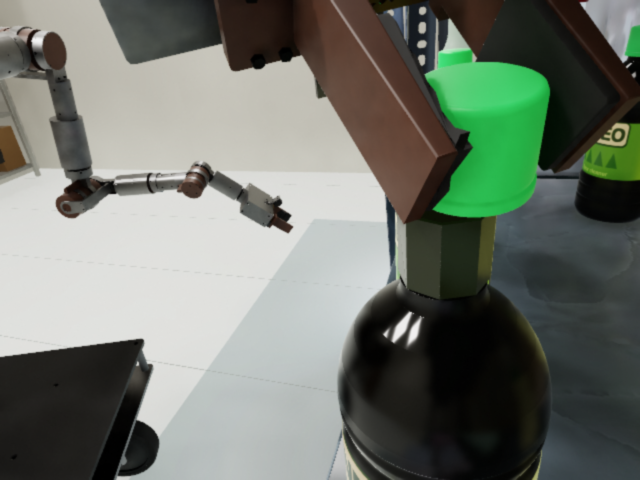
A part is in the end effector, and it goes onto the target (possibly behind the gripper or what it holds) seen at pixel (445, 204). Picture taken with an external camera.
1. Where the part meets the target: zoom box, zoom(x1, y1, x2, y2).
zoom(370, 30, 590, 250)
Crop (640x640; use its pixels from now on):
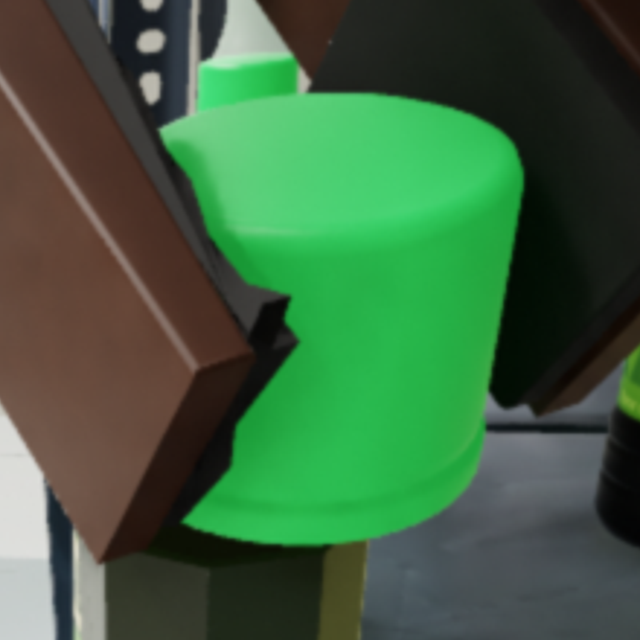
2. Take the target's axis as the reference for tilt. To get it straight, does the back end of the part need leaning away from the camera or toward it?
Away from the camera
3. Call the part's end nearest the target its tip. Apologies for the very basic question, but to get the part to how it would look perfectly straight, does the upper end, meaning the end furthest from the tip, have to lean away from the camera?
Yes
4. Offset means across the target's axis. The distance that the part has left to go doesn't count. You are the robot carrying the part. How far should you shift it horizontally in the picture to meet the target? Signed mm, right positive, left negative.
-5.3 mm
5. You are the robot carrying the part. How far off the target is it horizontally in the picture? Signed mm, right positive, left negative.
+5.3 mm
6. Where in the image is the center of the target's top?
[220, 506]
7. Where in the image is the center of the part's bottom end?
[286, 441]
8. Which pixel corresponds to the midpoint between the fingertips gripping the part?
[411, 381]
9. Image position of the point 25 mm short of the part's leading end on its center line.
[314, 153]
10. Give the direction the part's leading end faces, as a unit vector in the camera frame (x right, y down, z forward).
[0.13, 0.77, 0.63]
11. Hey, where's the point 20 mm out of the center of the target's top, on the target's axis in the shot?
[229, 281]
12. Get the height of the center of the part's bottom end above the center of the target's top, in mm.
5.9 mm
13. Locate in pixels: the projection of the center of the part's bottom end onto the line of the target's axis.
[222, 444]
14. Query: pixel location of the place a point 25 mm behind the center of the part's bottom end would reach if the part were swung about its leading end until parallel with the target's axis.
[306, 136]
